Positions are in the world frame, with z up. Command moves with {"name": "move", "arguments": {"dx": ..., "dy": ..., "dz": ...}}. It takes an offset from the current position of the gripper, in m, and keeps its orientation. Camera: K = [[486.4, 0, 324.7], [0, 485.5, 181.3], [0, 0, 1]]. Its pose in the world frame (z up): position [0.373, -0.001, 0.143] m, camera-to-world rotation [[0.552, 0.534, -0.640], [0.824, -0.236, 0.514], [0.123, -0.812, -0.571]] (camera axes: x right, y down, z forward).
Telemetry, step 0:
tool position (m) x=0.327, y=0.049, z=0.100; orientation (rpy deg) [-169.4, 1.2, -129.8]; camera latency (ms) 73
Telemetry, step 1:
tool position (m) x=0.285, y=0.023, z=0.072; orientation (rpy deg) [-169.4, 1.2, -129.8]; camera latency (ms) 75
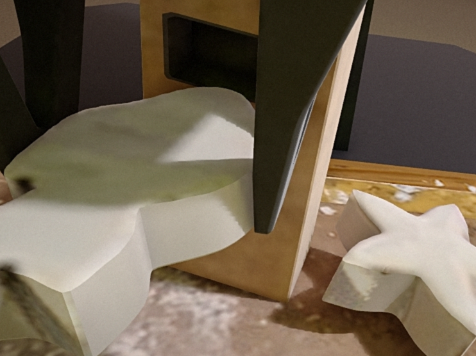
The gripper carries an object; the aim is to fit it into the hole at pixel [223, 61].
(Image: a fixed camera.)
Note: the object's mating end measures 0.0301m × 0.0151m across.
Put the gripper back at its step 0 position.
{"name": "move", "arguments": {"dx": 0.042, "dy": 0.026, "dz": 0.028}}
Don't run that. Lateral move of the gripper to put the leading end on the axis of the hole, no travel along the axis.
{"name": "move", "arguments": {"dx": -0.001, "dy": -0.001, "dz": 0.014}}
